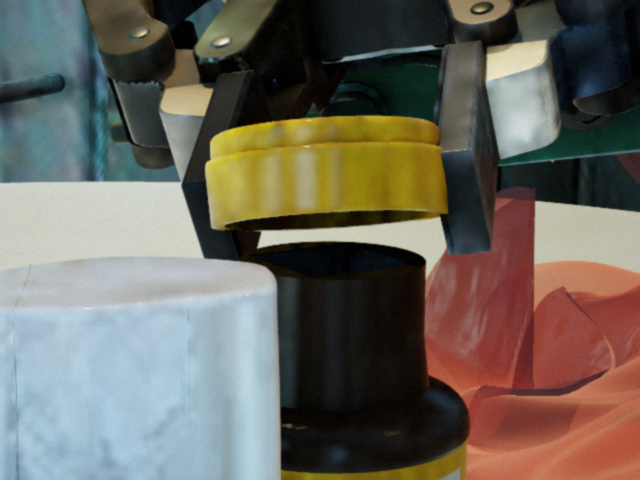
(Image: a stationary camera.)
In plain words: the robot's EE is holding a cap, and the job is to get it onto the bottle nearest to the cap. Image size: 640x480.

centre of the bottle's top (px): [332, 259]
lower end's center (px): [329, 220]
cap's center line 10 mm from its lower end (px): [326, 161]
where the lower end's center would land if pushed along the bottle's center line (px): [329, 258]
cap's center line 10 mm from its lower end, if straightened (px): [329, 162]

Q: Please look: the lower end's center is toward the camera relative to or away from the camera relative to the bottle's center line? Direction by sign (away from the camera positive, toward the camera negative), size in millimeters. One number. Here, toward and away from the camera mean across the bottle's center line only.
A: 0.2

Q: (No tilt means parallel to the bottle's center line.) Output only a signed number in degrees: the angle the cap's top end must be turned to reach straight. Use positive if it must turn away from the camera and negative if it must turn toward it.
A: -15

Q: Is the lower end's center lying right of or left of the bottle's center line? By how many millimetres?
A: left, 0.6 mm
